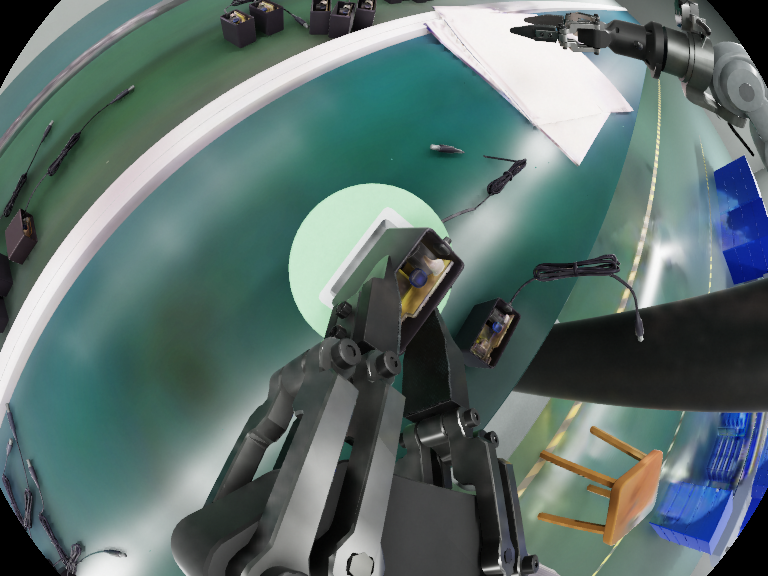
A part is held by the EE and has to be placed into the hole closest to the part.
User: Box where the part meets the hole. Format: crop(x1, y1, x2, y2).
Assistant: crop(280, 160, 480, 360)
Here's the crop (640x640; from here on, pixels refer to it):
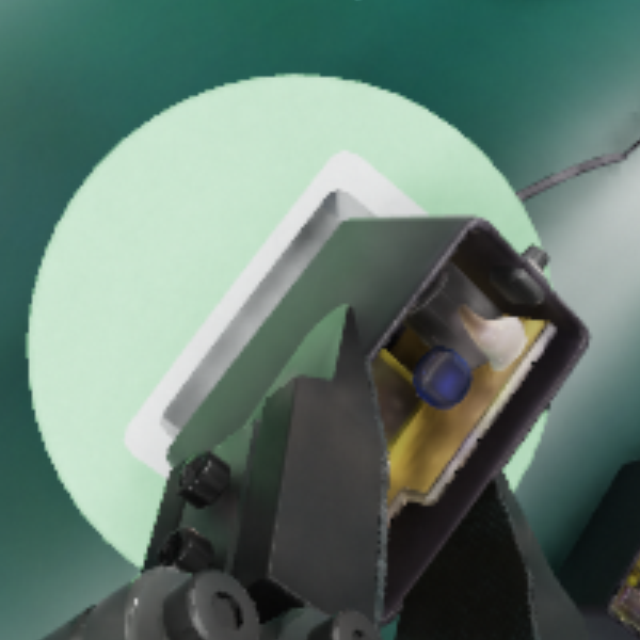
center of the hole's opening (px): (309, 351)
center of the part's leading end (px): (312, 380)
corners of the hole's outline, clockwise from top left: (336, 182), (457, 283), (284, 517), (153, 424)
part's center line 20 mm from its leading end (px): (364, 400)
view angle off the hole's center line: 14°
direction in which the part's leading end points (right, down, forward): [-0.40, -0.17, 0.90]
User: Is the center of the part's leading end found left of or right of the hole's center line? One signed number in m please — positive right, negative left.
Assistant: -0.002
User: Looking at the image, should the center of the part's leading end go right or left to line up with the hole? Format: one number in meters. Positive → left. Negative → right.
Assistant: -0.002
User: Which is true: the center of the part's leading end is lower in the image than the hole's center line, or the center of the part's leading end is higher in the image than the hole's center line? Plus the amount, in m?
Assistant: lower, 0.004 m
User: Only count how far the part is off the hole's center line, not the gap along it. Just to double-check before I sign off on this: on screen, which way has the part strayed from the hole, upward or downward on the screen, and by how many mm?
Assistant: Downward, 4 mm
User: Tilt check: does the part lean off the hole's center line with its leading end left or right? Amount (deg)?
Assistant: left, 9°
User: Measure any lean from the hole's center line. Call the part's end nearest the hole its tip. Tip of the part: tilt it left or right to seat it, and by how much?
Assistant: Right by 9°
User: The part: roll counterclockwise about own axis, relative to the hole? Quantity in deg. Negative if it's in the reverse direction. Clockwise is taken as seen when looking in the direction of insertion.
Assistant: -2
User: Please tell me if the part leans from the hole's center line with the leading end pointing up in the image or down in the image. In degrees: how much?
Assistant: up, 2°
